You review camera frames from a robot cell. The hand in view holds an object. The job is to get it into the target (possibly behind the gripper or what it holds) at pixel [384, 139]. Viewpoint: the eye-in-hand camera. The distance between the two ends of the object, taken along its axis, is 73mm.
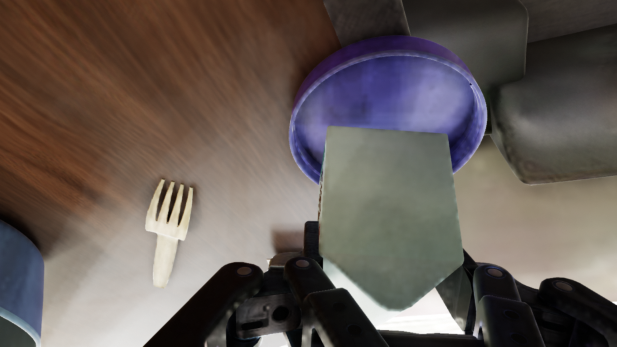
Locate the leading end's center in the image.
(375, 159)
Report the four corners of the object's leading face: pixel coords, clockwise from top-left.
(326, 124), (448, 132), (413, 186), (319, 179)
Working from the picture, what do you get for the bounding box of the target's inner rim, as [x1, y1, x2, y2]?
[291, 54, 482, 198]
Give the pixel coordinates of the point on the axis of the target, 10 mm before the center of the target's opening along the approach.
(386, 153)
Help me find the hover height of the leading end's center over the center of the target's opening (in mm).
9
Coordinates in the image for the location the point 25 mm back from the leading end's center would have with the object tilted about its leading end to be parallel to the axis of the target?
(380, 199)
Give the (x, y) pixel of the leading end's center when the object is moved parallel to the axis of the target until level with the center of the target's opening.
(374, 146)
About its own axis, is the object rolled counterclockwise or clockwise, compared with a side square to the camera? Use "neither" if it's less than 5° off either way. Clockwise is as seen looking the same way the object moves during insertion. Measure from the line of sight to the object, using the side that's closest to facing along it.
clockwise
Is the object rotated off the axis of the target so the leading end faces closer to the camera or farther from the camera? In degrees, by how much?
14° closer
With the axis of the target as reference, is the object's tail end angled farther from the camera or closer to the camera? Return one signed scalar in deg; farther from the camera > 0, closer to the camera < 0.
14
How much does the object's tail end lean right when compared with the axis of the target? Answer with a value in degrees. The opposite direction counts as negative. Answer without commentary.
-5
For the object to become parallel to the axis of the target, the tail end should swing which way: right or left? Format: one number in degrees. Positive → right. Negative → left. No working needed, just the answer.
5
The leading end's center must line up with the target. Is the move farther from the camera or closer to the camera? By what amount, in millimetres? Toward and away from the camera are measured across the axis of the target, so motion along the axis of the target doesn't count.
3 mm closer
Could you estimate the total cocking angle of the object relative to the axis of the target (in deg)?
15
